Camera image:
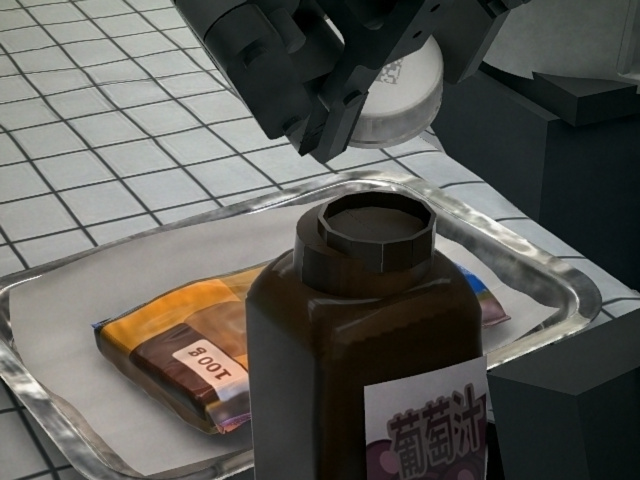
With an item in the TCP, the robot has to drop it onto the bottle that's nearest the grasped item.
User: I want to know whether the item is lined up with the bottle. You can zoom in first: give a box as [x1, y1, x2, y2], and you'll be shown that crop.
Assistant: [240, 0, 530, 290]
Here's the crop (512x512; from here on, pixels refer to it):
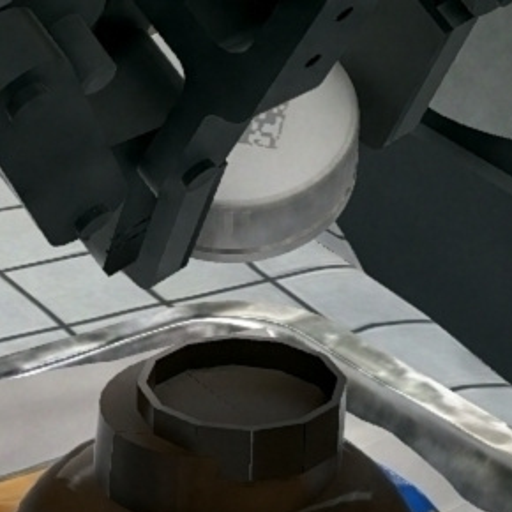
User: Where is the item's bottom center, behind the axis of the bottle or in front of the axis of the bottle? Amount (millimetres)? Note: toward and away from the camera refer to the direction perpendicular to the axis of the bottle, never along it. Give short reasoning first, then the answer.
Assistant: Bottom at [229, 162], bottle at [242, 380]
Gap along the axis ≈ 35.0 mm
Pushed straight on, it lands at [224, 366]
Its miss has a component of 13.4 px away from the viewer
Scale that way ≈ 2.88 px/mm
Offset = 13.4 / 2.88 = 4.7 mm
Answer: behind, 4.7 mm
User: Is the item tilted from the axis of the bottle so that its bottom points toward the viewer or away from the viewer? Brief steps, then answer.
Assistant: If it were straight, the item would be seen about 68° from end-on
It's seen about 39° from end-on
Its tail end leans 68 - 39 = 29° toward the viewer, so its bottom points away from the viewer
Answer: away
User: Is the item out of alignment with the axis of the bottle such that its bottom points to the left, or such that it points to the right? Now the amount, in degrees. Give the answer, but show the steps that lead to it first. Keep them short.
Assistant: Bottom at [229, 162]
10 mm back along its center line: [231, 119]
If it were straight, that would be at [230, 100]
The difference has a component of 1.0 px to the right
At about 6.7 px/mm, that's 1.0 / 6.7 = 0.1 mm
Its tail end leans asin(0.1 / 10) = 1° that way, so its bottom points to the left
Answer: left, 1°
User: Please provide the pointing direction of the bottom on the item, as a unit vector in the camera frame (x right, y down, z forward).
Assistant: [0.00, 0.54, 0.84]
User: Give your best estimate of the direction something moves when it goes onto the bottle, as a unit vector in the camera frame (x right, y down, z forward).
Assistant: [0.00, 0.88, 0.48]
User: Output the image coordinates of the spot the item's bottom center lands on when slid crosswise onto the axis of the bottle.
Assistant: [248, 174]
